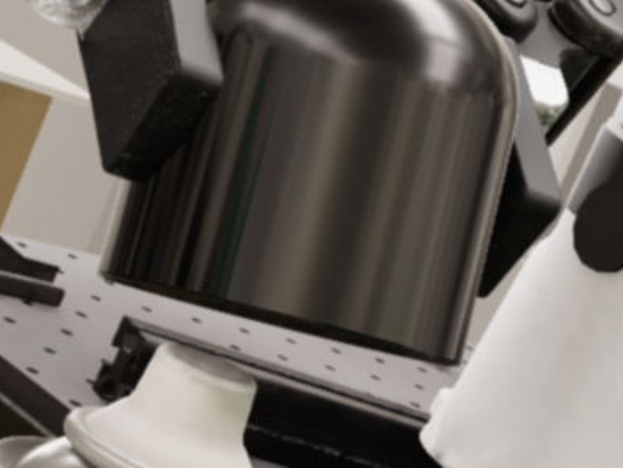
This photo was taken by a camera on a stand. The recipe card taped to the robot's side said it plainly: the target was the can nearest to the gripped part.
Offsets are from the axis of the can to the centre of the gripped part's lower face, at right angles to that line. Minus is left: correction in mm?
-6.8 mm
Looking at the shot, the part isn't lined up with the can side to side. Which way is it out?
Right
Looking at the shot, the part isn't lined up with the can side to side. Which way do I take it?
Left
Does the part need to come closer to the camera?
No.
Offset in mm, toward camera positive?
7.7 mm
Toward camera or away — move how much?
7.7 mm away from the camera.
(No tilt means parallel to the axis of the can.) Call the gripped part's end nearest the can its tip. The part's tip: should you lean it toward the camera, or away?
away
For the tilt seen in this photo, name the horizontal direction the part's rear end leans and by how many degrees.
Left, 9°
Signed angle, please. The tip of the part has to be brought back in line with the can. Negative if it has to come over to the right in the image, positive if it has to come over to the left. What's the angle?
9°
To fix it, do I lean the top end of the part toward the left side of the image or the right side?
Right side
